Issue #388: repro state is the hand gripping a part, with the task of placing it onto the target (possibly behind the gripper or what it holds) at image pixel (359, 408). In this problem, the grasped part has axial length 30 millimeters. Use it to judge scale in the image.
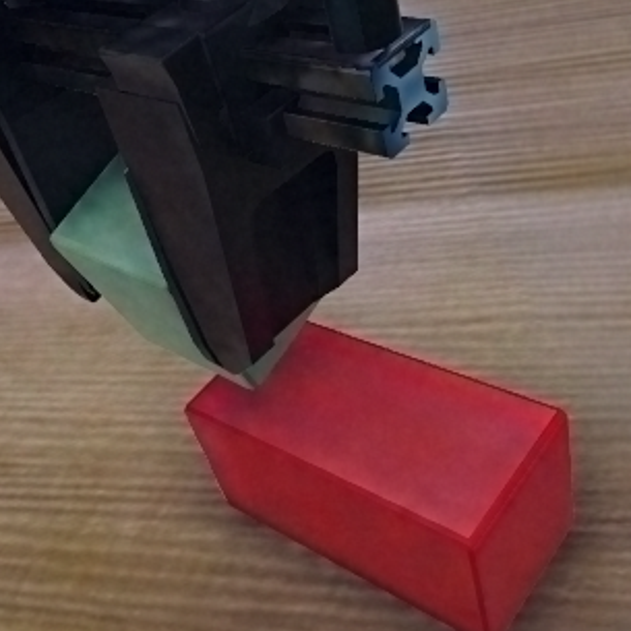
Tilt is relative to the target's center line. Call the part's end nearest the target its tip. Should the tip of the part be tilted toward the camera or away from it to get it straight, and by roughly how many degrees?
Toward the camera, 9°
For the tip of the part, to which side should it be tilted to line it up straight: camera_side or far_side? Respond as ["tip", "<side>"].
["tip", "camera_side"]
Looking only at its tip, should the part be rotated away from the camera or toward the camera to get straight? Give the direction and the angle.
Toward the camera, 9°
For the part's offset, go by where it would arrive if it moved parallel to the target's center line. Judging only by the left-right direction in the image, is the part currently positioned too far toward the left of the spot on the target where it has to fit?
Yes
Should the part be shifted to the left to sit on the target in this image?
No
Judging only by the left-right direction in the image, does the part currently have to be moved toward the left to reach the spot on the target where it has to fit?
No
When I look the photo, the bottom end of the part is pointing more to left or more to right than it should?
right
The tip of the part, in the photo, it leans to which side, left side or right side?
right
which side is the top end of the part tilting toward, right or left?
left
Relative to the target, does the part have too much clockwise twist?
Yes.
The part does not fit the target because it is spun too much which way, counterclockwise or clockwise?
clockwise
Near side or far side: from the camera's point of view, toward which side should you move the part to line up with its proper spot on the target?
Near side
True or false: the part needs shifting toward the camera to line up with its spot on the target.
True
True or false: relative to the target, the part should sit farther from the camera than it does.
False
